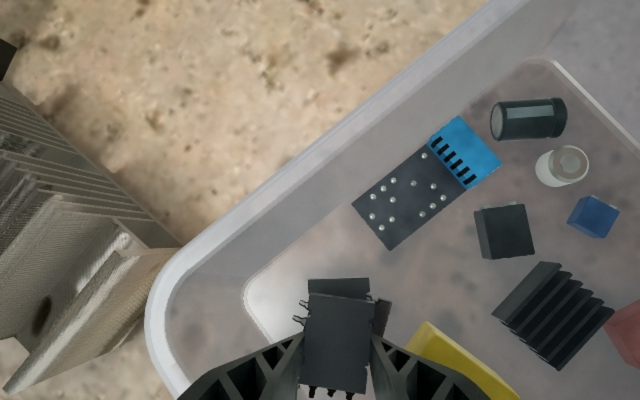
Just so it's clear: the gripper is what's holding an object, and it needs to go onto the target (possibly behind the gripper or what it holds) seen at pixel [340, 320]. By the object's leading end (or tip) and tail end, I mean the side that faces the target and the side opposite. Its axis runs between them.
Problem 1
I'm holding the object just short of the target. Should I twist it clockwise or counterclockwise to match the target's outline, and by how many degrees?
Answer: Counterclockwise, 9.7 degrees.
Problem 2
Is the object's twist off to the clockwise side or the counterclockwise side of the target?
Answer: clockwise
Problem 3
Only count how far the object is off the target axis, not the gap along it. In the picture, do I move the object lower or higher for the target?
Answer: Move it higher in the picture.
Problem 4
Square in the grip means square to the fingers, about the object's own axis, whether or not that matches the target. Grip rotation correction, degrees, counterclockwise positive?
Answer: +7.1°
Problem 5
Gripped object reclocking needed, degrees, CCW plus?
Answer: +7.1°
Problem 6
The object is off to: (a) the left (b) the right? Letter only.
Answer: a
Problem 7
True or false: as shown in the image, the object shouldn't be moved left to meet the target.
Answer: True
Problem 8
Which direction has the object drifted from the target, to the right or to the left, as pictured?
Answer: It has drifted to the left.
